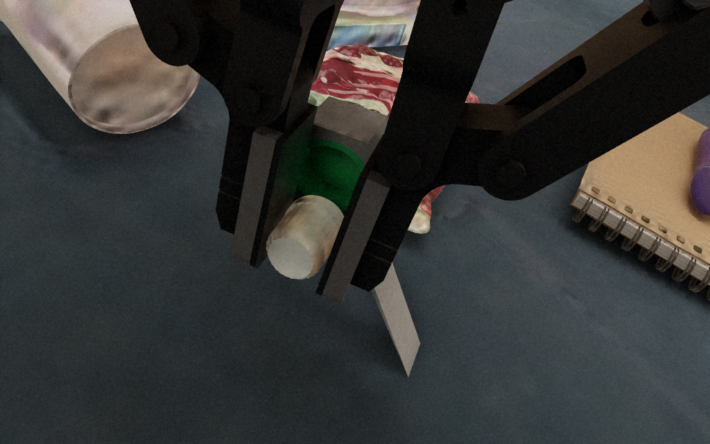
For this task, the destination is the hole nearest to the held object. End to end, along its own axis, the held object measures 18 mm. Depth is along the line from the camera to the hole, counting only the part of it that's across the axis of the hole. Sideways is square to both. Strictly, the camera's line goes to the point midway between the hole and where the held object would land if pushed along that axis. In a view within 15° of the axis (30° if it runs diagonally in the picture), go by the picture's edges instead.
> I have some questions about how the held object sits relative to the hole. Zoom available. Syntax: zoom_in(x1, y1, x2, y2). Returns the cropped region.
zoom_in(240, 110, 440, 310)
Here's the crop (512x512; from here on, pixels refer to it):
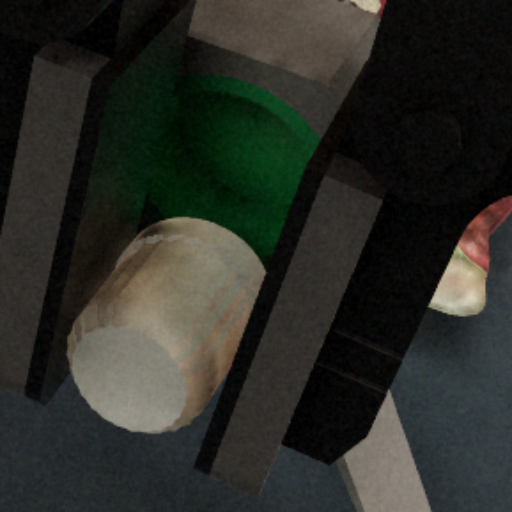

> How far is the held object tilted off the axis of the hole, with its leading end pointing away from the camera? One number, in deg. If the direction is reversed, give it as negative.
5

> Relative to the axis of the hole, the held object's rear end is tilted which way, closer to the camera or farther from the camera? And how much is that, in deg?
Closer, 5 deg

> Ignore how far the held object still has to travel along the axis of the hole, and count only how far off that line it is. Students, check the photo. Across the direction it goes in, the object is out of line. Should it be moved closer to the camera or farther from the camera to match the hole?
Closer

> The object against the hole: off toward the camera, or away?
away
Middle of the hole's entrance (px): (227, 176)
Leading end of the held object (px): (197, 283)
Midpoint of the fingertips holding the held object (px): (167, 332)
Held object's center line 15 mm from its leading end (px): (138, 363)
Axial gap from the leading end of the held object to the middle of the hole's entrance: 6.6 mm
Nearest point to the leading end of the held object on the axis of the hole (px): (201, 210)
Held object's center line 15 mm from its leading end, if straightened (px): (134, 373)
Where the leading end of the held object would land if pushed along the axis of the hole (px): (222, 248)
